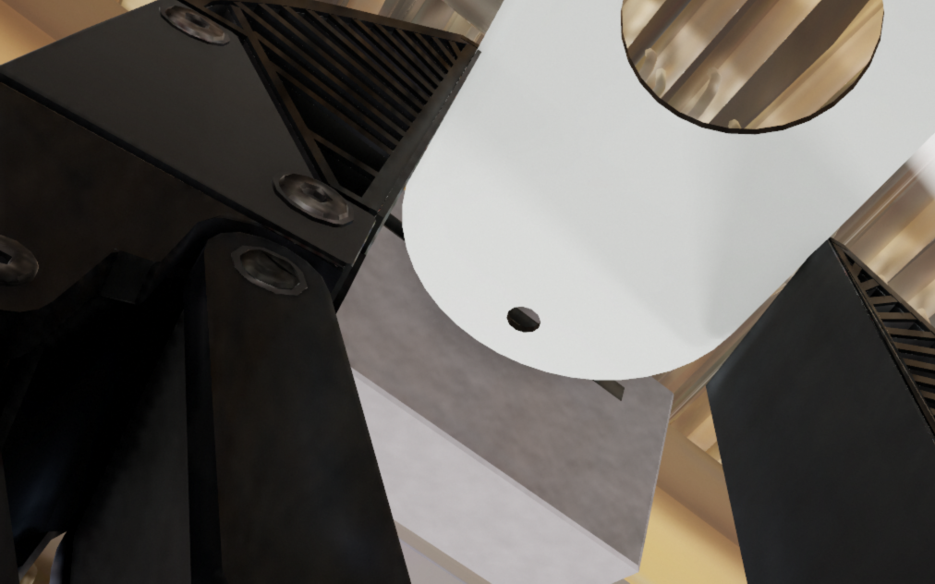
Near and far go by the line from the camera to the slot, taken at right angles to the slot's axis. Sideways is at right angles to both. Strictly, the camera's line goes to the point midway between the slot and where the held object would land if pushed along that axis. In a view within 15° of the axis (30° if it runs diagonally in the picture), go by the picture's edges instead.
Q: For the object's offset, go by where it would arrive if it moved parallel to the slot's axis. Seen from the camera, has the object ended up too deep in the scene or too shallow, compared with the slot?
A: Too shallow

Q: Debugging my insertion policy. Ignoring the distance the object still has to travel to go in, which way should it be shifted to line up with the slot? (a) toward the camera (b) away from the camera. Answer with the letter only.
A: b

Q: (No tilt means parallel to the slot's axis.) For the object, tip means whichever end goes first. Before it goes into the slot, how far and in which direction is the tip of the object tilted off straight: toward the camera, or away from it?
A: 2° away from the camera

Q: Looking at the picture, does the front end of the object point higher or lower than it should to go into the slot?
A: lower

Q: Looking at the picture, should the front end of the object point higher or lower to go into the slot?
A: higher

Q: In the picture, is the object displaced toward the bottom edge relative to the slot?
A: Yes

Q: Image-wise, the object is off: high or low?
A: Low

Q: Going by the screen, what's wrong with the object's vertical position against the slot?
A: It's low
